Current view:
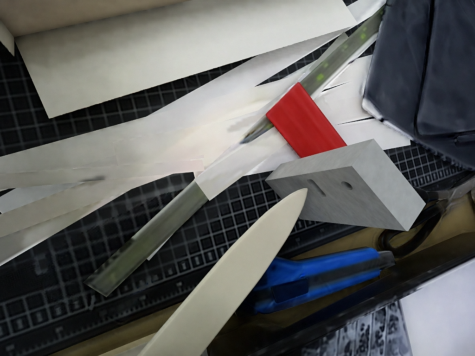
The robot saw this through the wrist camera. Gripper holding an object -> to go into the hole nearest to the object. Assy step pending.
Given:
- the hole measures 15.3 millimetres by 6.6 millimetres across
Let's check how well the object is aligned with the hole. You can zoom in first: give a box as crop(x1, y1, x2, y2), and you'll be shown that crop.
crop(250, 140, 360, 250)
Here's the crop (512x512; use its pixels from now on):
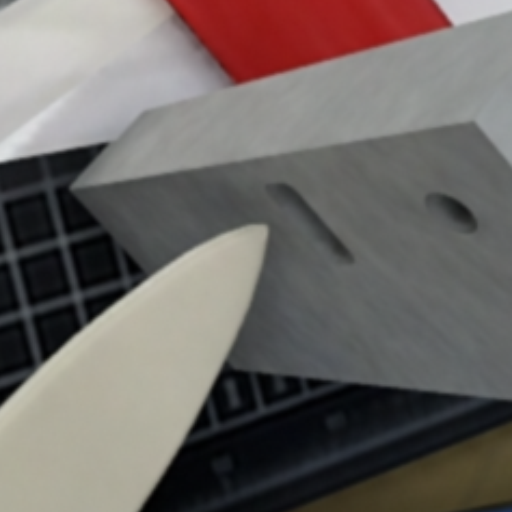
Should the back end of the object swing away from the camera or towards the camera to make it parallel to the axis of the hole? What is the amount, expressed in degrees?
away, 1.1°
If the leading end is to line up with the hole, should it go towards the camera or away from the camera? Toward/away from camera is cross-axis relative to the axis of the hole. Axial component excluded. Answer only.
towards
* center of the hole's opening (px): (310, 224)
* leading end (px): (262, 225)
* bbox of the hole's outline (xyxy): [266, 182, 354, 264]
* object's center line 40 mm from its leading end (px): (79, 447)
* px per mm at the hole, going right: 7.7
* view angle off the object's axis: 64.7°
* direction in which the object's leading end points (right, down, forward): [0.65, -0.69, 0.31]
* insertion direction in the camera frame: [0.66, -0.69, 0.29]
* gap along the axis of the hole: 0.3 cm
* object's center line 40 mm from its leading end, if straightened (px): (76, 445)
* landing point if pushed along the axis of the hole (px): (274, 210)
